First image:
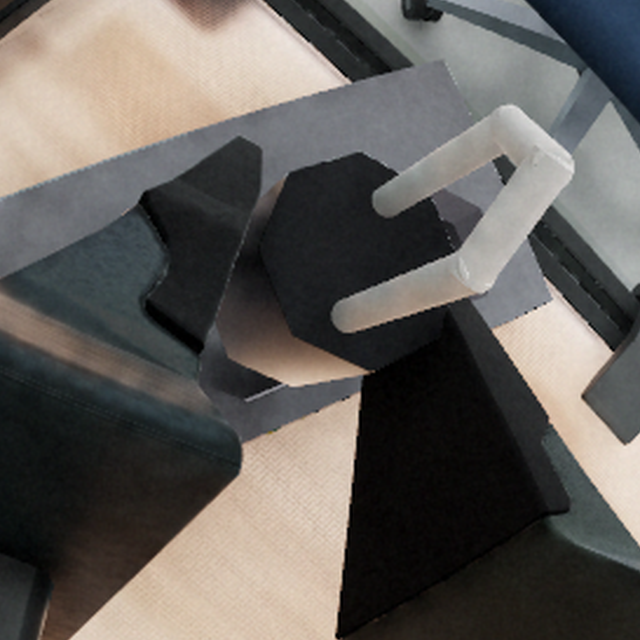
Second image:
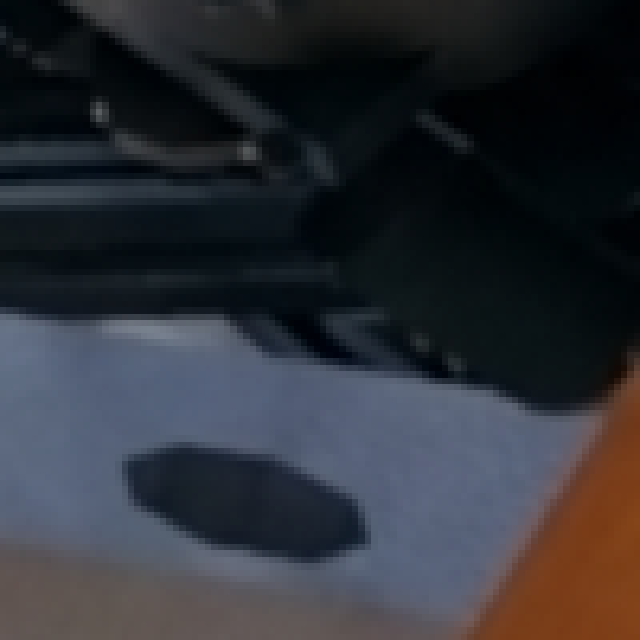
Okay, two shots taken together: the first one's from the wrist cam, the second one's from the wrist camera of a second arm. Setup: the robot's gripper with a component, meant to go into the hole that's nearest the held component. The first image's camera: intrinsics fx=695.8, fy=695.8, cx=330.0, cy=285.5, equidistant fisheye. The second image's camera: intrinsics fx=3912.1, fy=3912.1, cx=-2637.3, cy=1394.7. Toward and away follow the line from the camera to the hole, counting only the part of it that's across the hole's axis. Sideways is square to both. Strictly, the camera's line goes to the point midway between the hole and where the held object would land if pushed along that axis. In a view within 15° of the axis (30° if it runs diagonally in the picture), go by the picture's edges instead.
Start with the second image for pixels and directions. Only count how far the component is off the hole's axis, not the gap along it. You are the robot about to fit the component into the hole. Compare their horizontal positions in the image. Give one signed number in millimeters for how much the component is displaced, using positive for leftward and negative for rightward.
-1.8 mm
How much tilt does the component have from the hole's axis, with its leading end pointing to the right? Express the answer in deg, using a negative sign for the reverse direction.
-9
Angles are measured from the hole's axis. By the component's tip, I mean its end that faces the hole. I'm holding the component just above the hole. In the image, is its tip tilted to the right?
No
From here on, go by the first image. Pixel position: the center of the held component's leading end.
[289, 296]
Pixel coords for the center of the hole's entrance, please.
[246, 328]
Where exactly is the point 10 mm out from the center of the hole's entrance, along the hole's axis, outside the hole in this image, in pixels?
[254, 322]
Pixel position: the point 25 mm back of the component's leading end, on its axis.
[363, 259]
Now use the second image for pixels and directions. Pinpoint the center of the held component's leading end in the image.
[404, 261]
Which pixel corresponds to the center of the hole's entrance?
[244, 502]
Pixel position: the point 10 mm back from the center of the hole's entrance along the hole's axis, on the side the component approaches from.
[286, 431]
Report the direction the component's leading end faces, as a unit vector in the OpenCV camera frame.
[-0.14, 0.65, 0.75]
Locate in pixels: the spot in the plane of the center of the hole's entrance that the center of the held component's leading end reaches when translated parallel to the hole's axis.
[262, 503]
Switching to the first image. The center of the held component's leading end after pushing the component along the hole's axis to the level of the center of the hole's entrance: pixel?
[254, 323]
